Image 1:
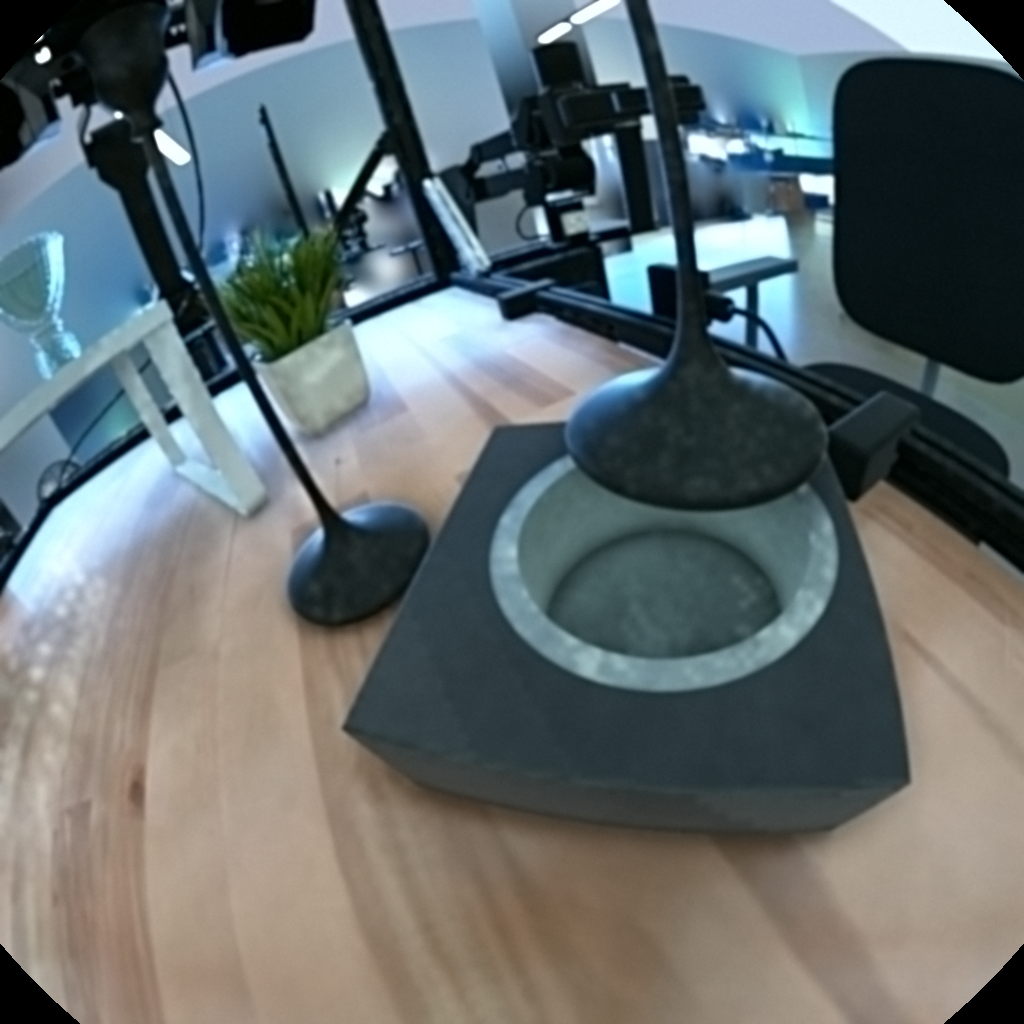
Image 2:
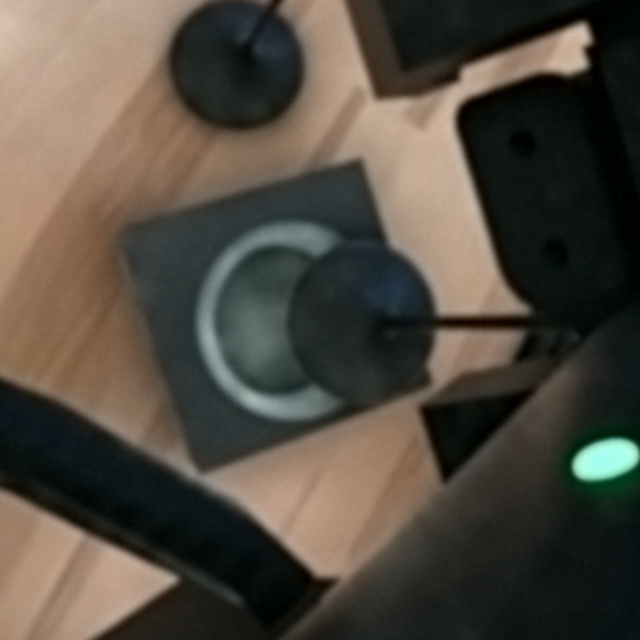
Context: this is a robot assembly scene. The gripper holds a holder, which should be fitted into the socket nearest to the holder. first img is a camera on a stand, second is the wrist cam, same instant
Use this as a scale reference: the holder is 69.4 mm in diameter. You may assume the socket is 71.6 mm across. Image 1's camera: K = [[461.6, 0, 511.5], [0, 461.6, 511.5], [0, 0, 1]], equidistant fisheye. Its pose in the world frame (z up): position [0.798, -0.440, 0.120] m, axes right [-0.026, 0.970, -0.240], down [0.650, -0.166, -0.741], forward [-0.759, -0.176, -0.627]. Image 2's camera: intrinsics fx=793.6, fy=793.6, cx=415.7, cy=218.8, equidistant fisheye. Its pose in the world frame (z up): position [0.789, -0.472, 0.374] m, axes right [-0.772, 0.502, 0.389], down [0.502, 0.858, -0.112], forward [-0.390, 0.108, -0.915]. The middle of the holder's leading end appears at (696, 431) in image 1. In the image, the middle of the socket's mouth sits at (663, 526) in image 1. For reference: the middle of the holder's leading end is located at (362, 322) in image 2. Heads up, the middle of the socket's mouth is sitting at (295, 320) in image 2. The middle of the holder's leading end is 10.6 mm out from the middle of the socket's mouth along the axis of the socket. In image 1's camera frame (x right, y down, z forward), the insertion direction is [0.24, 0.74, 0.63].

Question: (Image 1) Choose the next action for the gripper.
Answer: Swing the holder's back end 3.2 degrees nearer to the camera, pivoting on its leading end. Move the holder 0.0088 m to the left and 0.0251 m nearer to the camera. Then guide it straight in.
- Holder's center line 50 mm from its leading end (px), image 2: (413, 322)
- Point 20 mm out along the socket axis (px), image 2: (307, 321)
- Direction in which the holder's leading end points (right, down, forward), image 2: [-0.44, 0.11, 0.89]
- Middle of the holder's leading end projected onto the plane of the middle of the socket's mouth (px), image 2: (354, 321)
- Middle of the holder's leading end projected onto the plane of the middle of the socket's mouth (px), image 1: (696, 463)

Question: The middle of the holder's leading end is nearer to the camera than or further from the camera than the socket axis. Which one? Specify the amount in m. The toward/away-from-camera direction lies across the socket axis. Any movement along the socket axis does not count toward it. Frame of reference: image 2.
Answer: Further, 0.0266 m

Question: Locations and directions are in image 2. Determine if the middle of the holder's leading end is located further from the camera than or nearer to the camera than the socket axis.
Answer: Further

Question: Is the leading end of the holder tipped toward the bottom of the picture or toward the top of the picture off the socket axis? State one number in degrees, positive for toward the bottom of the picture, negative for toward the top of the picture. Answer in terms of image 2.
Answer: 0.4

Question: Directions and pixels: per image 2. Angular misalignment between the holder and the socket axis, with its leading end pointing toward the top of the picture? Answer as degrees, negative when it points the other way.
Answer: -0.4

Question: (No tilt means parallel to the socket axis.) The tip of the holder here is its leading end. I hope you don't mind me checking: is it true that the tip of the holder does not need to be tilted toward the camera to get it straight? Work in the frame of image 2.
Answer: Yes

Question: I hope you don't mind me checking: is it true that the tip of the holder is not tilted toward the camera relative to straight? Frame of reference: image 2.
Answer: No
